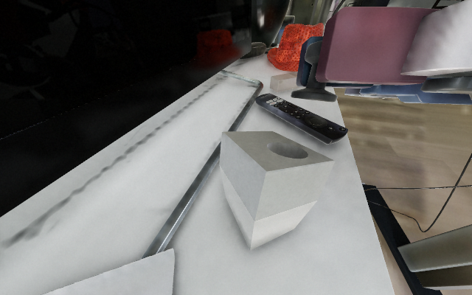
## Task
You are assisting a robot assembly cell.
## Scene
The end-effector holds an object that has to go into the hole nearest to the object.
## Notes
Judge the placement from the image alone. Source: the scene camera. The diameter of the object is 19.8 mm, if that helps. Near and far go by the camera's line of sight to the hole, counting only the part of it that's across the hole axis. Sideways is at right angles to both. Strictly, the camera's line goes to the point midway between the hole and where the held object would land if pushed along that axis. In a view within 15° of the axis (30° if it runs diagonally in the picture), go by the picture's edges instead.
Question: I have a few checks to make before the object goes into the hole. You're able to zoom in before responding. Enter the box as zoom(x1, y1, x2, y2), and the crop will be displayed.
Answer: zoom(230, 60, 360, 190)
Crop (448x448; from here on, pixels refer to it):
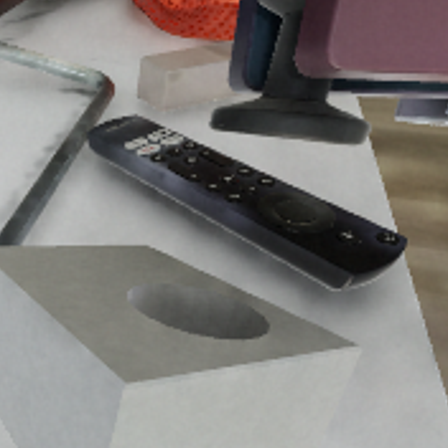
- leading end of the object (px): [281, 138]
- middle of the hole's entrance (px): [195, 307]
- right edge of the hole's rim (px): [270, 327]
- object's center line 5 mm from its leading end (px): [292, 100]
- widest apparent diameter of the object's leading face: 156 px
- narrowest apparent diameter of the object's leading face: 2 px
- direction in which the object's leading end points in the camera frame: [-0.11, 0.92, 0.37]
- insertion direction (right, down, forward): [-0.12, 0.92, 0.38]
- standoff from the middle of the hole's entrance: 26.4 mm
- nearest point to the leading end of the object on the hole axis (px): [244, 133]
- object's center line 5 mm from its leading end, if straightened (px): [293, 100]
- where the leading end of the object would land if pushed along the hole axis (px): [228, 306]
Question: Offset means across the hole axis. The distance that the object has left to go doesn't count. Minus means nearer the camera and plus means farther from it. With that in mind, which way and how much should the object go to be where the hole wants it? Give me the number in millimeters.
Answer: -4.6 mm
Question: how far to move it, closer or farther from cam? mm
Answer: closer, 4.6 mm
